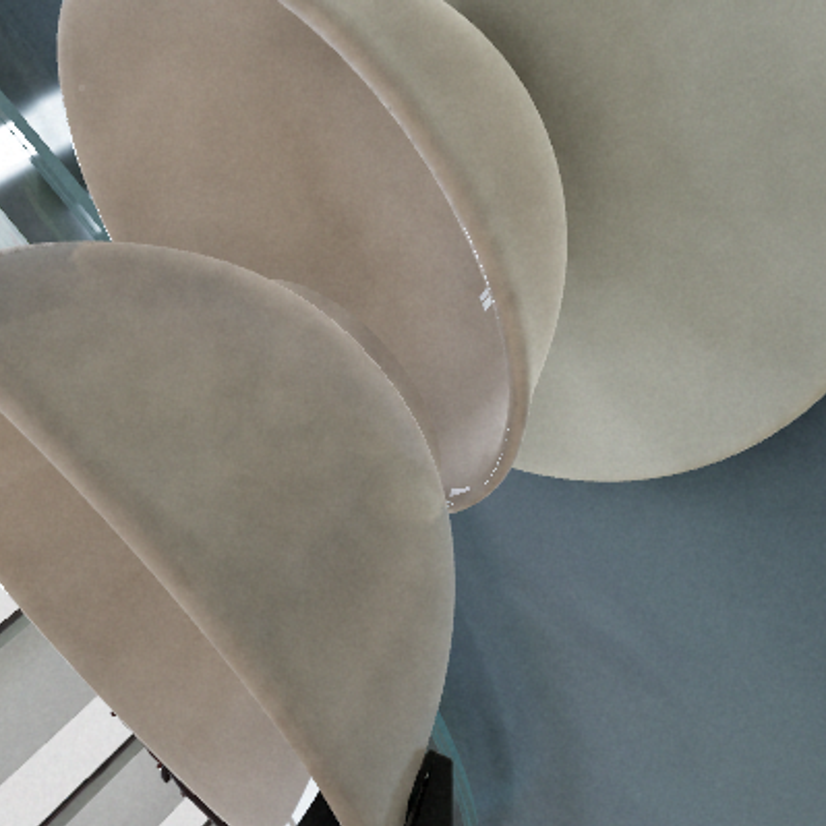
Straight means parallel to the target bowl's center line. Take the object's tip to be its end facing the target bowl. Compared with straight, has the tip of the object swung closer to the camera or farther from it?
farther
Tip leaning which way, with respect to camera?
Away from the camera.
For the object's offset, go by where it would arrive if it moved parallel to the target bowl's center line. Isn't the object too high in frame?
No
